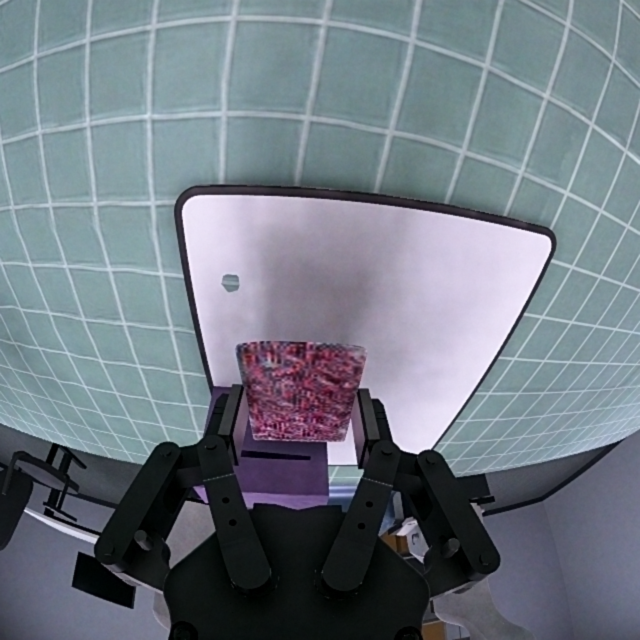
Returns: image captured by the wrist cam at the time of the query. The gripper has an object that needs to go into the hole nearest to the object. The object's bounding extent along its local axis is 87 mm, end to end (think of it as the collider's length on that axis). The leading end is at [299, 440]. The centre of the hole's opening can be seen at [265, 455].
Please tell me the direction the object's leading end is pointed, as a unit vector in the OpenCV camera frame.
[-0.06, 0.76, 0.65]

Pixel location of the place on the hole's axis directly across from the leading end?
[263, 442]

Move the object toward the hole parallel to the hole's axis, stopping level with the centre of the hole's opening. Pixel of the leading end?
[298, 453]

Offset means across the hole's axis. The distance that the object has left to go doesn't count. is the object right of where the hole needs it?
yes

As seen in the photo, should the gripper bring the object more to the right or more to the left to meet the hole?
It should bring it more to the left.

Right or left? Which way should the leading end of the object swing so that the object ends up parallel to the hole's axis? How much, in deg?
1° left
